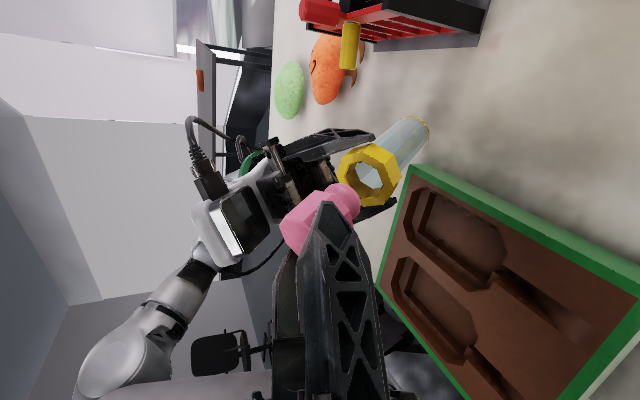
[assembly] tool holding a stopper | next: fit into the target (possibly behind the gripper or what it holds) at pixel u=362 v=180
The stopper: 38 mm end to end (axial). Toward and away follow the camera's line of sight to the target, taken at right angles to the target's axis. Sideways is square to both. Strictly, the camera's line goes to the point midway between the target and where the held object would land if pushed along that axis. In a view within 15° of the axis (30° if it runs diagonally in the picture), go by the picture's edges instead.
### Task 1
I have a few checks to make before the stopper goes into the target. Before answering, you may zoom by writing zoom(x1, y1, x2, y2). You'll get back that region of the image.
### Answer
zoom(240, 110, 400, 270)
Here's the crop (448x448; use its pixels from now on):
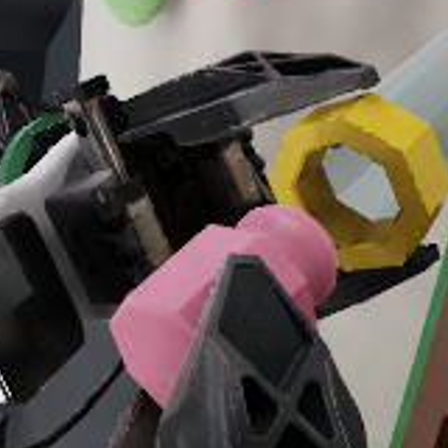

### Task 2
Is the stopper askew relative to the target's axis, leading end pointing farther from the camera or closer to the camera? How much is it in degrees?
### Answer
6° closer

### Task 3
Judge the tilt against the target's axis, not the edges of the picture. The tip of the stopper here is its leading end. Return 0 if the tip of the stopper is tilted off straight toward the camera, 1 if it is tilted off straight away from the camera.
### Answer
0
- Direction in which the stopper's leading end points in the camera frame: [0.60, -0.55, 0.58]
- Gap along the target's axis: 22.0 mm
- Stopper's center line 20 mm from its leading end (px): (235, 306)
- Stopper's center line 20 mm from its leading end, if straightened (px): (239, 300)
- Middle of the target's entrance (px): (343, 198)

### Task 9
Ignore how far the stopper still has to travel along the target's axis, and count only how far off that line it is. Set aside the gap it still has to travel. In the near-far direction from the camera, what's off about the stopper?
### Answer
It's too near the camera.
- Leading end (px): (296, 245)

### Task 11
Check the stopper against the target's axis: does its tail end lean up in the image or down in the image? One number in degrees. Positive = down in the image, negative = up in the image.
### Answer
1
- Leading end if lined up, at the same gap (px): (291, 248)
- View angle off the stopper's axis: 50°
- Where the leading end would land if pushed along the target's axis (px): (348, 195)
